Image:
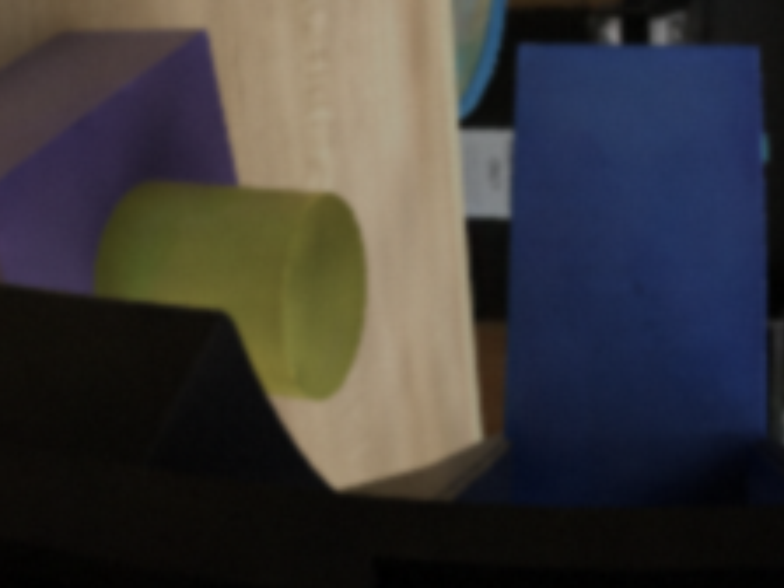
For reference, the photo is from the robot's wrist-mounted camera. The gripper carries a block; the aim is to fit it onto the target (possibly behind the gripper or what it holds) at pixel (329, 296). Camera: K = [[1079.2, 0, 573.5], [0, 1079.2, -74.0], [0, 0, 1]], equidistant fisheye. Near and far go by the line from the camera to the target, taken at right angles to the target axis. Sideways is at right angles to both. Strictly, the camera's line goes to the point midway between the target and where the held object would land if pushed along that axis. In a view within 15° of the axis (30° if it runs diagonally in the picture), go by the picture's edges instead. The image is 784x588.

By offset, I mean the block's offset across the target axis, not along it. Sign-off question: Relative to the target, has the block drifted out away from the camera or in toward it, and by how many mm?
Out away from the camera, 5 mm
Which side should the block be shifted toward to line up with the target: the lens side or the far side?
the lens side
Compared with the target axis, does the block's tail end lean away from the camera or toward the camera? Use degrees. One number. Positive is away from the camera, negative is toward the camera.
+8
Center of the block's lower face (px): [529, 308]
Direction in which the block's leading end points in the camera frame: [-1.00, 0.00, 0.05]
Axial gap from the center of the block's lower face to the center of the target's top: 36 mm
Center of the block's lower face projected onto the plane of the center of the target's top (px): [339, 297]
